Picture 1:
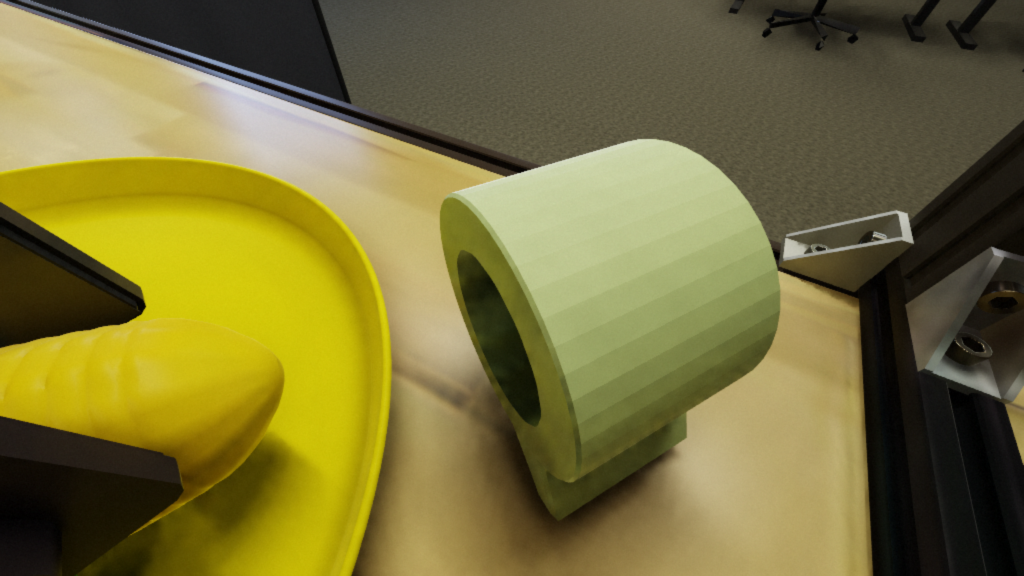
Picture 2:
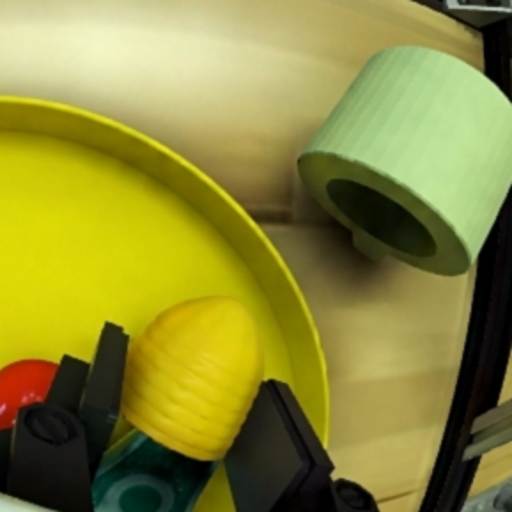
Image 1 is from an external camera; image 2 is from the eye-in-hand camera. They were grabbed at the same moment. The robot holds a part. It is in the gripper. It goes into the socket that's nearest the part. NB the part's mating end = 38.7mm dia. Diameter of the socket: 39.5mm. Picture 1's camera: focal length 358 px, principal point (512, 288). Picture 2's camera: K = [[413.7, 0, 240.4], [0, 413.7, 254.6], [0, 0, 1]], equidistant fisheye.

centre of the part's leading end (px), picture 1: (280, 366)
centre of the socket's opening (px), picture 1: (493, 337)
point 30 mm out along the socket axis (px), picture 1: (349, 400)
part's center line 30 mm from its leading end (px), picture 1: (108, 430)
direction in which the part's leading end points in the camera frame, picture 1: [0.87, -0.33, 0.37]
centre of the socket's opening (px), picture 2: (380, 220)
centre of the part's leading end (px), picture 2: (239, 300)
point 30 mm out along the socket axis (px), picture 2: (326, 303)
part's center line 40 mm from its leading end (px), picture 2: (167, 414)
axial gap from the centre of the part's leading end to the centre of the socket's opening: 44 mm
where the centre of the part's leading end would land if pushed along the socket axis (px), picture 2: (322, 180)
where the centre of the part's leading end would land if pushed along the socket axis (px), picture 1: (461, 296)
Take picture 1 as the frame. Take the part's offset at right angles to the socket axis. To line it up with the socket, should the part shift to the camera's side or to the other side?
the camera's side
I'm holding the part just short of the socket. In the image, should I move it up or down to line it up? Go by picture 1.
down
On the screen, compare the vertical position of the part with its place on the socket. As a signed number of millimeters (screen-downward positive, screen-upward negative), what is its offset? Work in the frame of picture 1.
-12 mm
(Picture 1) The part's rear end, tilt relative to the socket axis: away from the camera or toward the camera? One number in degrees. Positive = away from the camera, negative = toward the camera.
-4
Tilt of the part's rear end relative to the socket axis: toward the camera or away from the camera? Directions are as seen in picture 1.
toward
